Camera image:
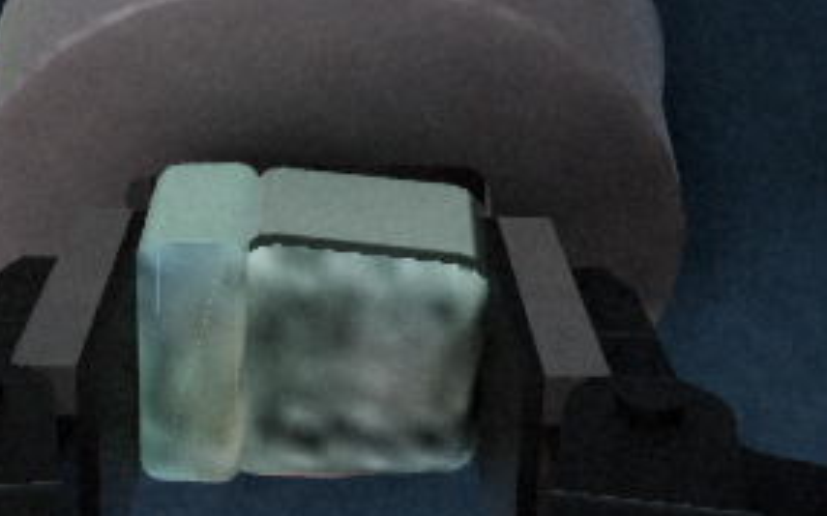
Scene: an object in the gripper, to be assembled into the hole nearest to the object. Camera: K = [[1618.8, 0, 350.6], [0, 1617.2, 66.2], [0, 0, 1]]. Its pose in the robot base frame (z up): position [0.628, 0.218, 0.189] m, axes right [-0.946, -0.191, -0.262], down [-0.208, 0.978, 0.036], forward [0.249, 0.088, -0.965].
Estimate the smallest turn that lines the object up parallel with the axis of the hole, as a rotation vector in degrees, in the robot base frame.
[-20, -4, -6]

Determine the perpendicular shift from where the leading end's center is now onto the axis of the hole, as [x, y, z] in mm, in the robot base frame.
[-0.1, 4.7, -3.5]

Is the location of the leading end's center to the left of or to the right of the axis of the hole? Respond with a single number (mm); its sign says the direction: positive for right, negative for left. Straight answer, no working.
-0.2

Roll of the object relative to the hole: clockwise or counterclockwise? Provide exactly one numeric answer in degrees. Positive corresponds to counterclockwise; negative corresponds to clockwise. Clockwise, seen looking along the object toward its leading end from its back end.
-8

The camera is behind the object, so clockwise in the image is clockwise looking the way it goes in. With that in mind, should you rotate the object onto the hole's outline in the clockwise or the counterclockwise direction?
Rotate it in the counterclockwise direction.

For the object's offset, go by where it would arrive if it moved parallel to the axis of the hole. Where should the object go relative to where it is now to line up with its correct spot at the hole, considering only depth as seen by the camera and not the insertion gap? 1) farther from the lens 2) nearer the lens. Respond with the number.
1

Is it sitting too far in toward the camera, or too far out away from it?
Too far in toward the camera

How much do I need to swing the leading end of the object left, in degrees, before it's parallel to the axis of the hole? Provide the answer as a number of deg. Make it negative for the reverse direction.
0

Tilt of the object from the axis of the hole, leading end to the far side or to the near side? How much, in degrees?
21 degrees to the far side

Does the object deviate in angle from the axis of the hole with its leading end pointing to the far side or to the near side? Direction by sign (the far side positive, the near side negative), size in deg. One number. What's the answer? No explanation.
21

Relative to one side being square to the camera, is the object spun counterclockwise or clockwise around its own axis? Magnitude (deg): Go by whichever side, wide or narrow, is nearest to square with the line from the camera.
1 degree clockwise
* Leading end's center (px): (316, 274)
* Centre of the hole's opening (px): (318, 263)
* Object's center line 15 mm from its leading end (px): (314, 344)
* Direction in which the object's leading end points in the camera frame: [-0.01, -0.32, 0.95]
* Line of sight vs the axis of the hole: 47 degrees
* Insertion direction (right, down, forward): [0.00, -0.65, 0.76]
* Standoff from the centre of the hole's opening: 6.8 mm
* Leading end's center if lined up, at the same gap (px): (318, 312)
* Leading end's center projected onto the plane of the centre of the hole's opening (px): (317, 225)
